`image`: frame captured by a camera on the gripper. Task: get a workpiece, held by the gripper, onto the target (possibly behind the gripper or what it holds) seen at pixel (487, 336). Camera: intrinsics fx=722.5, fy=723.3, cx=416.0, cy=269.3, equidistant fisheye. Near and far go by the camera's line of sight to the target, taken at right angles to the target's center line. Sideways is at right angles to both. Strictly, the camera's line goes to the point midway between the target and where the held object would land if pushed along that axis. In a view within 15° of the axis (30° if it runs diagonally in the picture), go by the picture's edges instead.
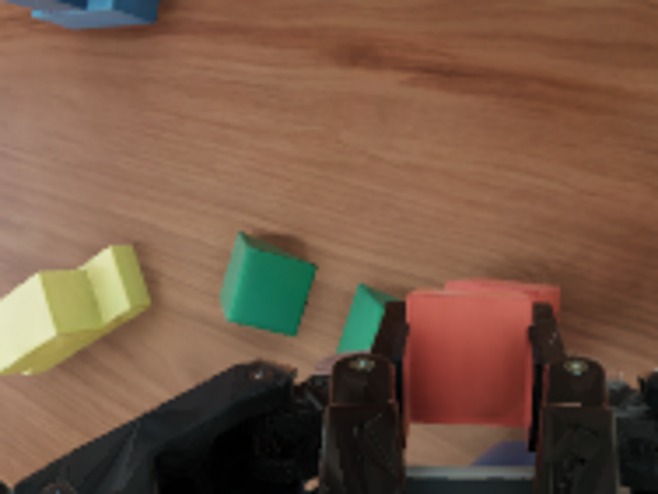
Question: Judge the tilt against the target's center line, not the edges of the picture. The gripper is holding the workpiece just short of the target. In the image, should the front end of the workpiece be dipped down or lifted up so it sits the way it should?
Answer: down

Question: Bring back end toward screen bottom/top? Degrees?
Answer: Toward screen top, 7°

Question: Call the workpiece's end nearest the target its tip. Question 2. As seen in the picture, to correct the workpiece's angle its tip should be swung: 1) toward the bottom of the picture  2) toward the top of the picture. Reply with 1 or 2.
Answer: 1

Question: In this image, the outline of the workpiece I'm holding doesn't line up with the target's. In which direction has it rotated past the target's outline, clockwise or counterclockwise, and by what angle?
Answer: Counterclockwise, 3°.

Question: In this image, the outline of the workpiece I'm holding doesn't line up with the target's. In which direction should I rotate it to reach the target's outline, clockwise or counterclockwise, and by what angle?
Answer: Clockwise, 3°.

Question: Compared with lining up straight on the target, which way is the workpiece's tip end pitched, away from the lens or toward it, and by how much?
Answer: Away from the lens, 18°

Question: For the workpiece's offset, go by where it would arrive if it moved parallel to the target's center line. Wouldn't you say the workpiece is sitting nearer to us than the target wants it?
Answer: Yes

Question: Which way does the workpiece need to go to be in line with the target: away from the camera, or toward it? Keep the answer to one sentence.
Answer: It needs to go away from the camera.

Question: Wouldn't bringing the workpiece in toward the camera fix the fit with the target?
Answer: No
